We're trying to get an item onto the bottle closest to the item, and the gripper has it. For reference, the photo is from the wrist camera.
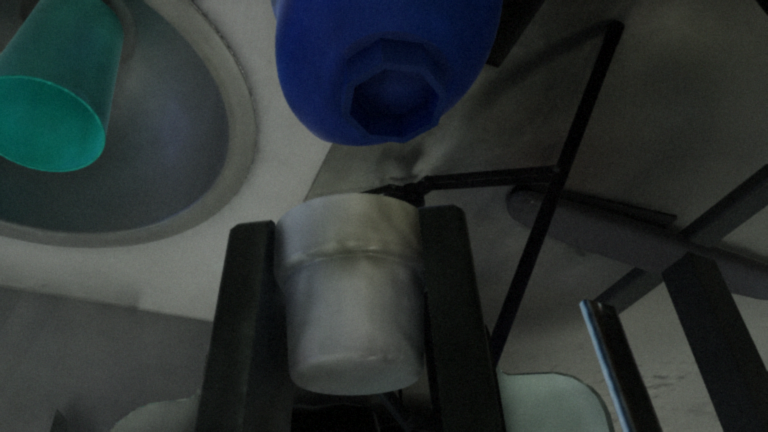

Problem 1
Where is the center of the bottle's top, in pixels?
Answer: [394, 105]
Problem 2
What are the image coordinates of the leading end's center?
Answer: [353, 231]
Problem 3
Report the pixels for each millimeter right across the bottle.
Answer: 5.5
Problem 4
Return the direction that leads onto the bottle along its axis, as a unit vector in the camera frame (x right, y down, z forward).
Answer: [-0.06, -0.76, 0.65]
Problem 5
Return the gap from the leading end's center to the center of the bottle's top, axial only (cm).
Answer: 2.74 cm
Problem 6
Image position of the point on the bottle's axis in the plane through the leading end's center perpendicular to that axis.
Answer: [405, 219]
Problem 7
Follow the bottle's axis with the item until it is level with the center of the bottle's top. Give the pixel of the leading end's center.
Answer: [349, 117]
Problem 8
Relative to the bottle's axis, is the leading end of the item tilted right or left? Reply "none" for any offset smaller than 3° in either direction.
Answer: none
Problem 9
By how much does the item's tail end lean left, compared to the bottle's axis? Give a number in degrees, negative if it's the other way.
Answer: +1
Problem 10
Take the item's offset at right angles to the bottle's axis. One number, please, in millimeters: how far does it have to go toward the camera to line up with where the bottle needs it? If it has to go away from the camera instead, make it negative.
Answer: +2.1 mm
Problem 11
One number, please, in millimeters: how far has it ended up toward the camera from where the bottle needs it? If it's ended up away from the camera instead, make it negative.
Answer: -2.1 mm
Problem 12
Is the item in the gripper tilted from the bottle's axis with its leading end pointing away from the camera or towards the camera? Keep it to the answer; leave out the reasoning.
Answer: towards
